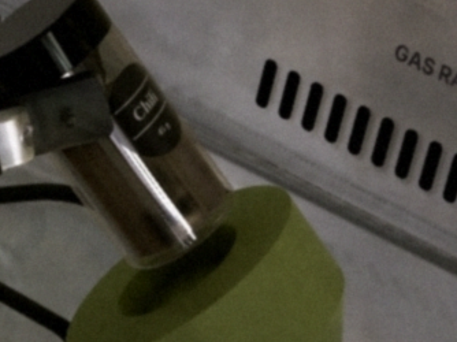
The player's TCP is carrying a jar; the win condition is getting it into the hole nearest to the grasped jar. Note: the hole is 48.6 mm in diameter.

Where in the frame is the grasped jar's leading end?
(183, 230)
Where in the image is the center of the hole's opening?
(176, 270)
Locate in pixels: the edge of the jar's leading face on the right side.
(235, 192)
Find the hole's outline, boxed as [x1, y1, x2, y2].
[117, 224, 236, 316]
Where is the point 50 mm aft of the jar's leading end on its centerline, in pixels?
(100, 116)
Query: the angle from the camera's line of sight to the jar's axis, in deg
70 degrees
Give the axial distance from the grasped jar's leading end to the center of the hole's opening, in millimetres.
10.5 mm
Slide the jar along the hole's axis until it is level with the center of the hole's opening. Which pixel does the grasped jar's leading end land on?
(200, 254)
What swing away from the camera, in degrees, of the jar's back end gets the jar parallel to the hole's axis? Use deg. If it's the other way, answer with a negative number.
0
